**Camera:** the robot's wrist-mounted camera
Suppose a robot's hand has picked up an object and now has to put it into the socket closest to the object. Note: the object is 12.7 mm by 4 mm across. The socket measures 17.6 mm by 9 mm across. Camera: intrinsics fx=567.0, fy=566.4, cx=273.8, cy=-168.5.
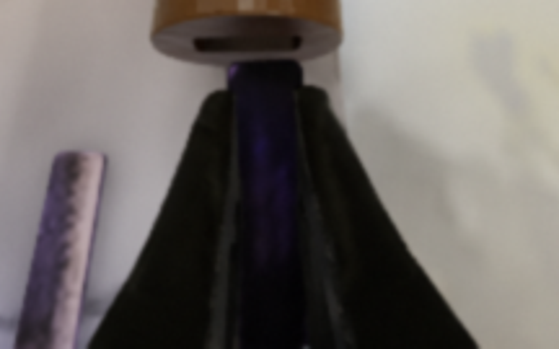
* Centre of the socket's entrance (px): (247, 44)
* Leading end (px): (264, 60)
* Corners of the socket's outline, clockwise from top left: (191, 37), (302, 35), (299, 50), (196, 52)
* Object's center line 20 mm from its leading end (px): (268, 197)
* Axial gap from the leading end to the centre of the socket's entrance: 1.6 mm
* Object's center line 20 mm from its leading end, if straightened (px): (265, 201)
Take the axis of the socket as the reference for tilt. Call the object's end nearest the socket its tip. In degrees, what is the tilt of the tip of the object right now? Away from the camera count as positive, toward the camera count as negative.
-16°
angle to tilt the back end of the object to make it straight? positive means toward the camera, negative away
+16°
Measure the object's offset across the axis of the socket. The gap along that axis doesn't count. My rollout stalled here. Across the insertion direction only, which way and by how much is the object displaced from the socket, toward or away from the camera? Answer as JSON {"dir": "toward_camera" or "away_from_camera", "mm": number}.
{"dir": "away_from_camera", "mm": 3.7}
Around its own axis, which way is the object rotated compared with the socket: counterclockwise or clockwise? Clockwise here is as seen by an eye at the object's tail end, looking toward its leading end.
Clockwise
